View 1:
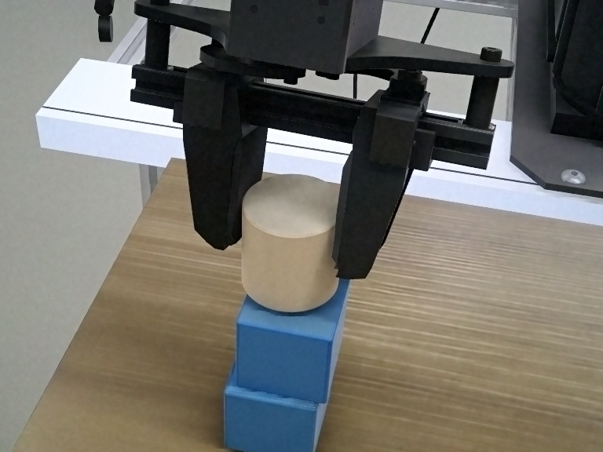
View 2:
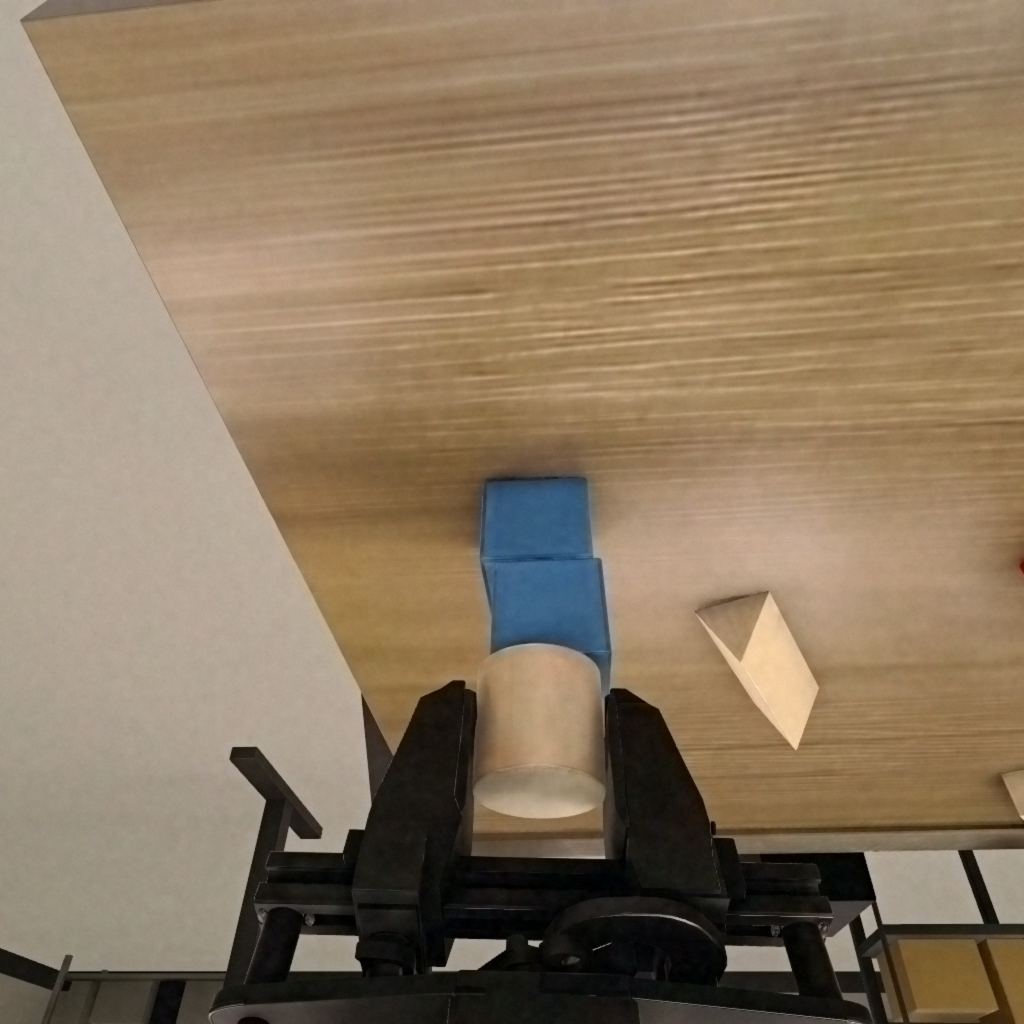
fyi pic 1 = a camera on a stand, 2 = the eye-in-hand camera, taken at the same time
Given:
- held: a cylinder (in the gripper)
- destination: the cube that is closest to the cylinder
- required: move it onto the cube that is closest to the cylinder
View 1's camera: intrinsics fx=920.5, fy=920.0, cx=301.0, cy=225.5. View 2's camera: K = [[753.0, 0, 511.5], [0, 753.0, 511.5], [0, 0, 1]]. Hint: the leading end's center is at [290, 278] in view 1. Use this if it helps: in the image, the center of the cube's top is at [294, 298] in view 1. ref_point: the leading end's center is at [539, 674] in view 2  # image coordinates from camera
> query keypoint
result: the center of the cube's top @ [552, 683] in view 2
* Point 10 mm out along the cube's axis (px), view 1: [296, 273]
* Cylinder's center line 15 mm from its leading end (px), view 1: [291, 241]
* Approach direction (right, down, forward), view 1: [-0.04, 0.77, 0.64]
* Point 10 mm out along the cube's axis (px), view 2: [553, 721]
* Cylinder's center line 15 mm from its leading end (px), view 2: [538, 733]
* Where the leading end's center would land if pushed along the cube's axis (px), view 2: [538, 670]
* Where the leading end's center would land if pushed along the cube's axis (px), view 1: [290, 281]
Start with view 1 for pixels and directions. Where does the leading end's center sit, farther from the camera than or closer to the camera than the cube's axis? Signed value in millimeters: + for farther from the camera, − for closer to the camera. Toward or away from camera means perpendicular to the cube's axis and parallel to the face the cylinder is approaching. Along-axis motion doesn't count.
7.1
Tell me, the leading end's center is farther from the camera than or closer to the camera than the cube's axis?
Farther
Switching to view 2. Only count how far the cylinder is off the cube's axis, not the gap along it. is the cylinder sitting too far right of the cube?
no
